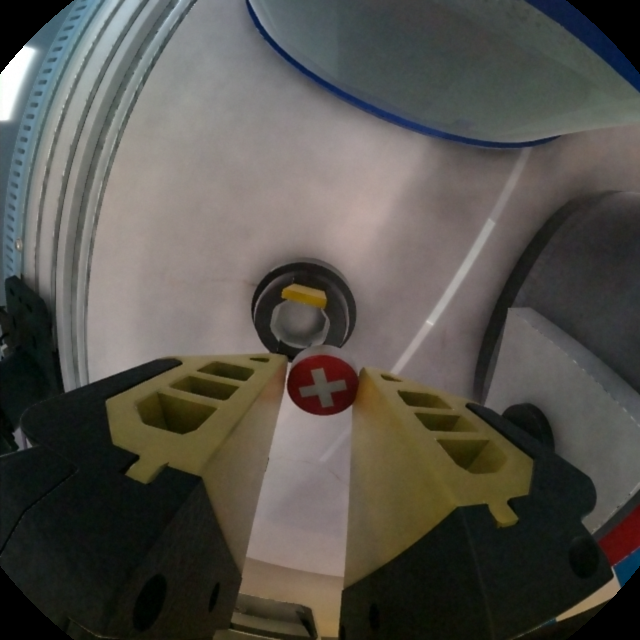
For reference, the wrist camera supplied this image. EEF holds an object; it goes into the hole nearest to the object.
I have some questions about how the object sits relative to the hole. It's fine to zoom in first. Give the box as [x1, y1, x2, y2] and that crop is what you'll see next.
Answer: [210, 240, 410, 440]
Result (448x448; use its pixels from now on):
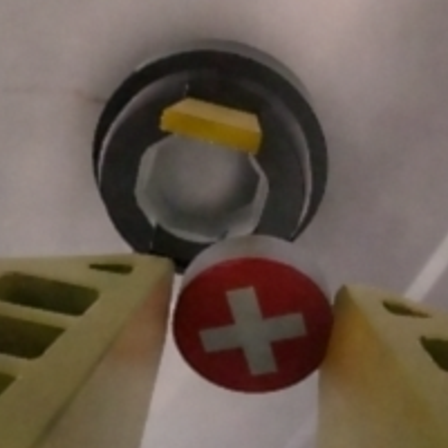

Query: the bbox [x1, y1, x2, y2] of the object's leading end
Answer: [179, 233, 330, 362]

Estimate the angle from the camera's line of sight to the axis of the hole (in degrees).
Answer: 26°

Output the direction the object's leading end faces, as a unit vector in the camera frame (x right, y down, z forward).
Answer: [0.05, -0.35, 0.94]

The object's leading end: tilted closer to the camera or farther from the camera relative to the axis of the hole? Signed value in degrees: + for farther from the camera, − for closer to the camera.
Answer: 3

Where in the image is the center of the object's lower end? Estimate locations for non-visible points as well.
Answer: (254, 302)

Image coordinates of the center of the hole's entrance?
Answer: (198, 199)

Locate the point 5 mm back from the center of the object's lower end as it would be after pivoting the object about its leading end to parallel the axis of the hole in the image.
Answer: (253, 322)

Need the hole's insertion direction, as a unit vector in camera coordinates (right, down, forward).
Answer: [0.06, -0.40, 0.92]

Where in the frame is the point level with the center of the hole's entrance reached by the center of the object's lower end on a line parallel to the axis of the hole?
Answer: (263, 194)

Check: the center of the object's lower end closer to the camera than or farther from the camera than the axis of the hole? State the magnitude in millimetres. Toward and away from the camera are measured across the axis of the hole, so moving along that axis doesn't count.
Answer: closer, 4 mm

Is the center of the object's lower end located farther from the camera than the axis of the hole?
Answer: no
